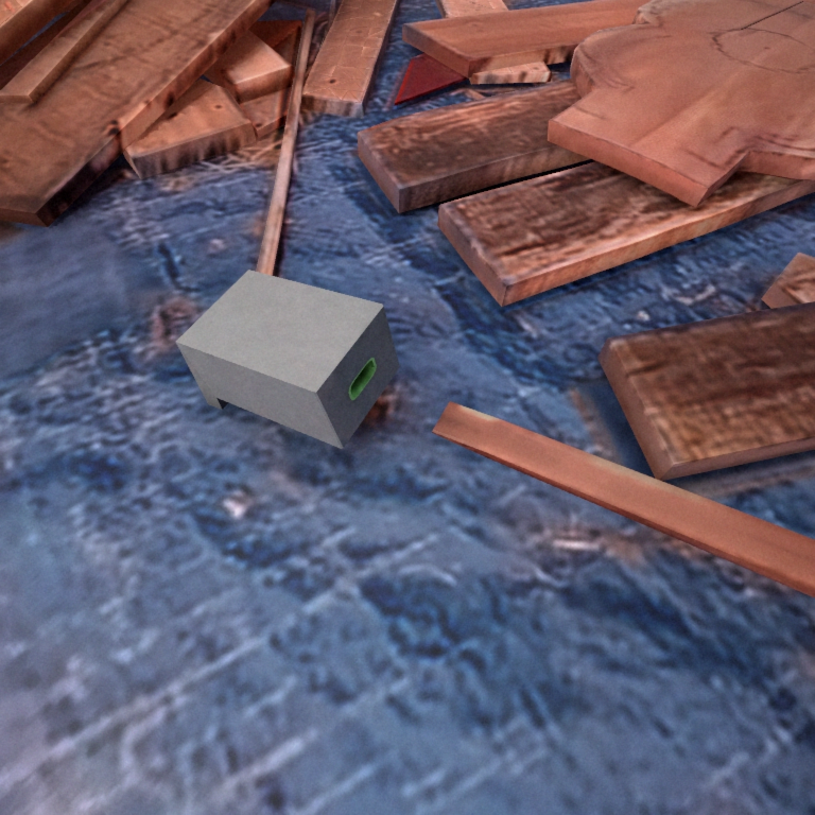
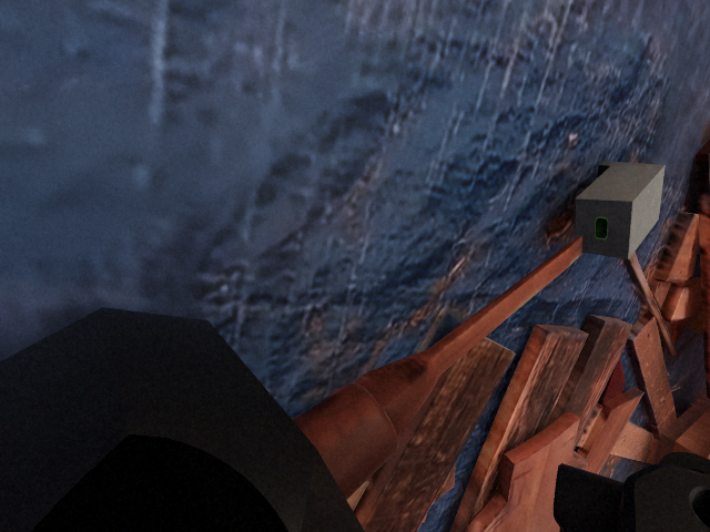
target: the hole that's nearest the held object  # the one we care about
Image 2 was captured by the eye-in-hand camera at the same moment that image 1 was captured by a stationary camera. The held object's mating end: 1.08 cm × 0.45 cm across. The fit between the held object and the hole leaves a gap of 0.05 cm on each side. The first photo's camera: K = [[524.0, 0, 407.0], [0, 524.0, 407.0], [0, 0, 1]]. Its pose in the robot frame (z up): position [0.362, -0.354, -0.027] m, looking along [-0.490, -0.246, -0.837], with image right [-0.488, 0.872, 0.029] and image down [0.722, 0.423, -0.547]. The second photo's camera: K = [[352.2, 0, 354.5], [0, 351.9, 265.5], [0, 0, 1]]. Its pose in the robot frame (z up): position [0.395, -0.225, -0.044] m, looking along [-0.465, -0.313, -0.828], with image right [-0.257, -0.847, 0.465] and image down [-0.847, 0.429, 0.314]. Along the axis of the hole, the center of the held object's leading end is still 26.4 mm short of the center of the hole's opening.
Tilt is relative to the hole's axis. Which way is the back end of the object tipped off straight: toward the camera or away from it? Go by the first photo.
The back end is tipped away from the camera.

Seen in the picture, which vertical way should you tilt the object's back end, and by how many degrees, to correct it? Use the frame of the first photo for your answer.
Up, 4°

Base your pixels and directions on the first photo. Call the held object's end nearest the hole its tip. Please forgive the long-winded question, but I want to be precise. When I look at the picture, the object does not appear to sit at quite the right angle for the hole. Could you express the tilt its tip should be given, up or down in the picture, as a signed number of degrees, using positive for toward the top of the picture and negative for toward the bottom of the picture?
-4°
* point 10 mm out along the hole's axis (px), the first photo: (393, 389)
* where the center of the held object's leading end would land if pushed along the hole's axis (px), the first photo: (355, 387)
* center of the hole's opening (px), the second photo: (601, 228)
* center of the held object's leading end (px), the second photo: (581, 245)
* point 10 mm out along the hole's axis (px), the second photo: (593, 236)
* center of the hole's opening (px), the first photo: (362, 378)
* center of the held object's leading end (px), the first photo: (440, 416)
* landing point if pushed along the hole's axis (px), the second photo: (602, 222)
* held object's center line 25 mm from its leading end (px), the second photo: (550, 268)

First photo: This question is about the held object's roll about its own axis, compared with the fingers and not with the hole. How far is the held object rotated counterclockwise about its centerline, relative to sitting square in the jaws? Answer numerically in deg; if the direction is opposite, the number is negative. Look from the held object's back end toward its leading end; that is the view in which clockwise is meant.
0

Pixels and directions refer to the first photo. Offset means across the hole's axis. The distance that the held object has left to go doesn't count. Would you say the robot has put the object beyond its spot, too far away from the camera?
No

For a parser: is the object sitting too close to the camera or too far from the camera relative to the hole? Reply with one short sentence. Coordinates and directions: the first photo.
It is too close to the camera.
